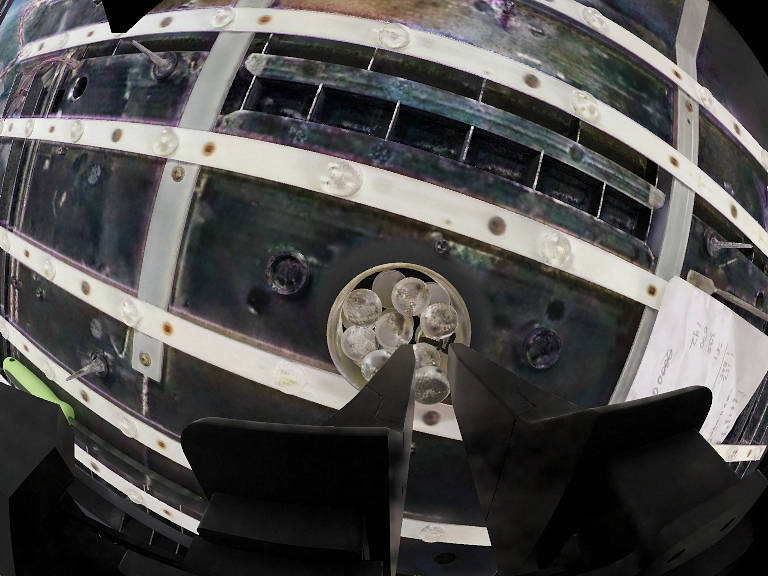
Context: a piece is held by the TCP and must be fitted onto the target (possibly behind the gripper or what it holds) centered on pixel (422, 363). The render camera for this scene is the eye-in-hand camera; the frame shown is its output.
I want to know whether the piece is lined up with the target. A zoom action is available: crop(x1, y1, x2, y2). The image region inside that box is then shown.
crop(380, 310, 490, 420)
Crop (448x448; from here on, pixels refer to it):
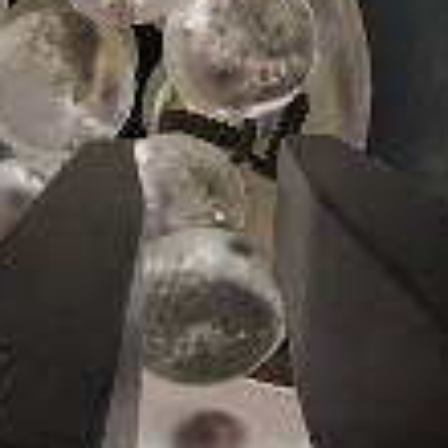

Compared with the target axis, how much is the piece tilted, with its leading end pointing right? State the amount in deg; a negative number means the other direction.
4

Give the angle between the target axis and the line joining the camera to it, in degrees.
20

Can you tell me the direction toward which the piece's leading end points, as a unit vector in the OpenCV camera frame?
[0.03, -0.30, 0.95]

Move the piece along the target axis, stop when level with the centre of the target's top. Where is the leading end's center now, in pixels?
[176, 219]

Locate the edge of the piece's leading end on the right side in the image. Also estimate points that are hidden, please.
[289, 281]

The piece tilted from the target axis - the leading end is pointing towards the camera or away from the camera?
Towards

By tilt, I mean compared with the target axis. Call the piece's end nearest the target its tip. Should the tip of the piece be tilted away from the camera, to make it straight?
Yes

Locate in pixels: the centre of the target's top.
[172, 217]

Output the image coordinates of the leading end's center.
[199, 303]
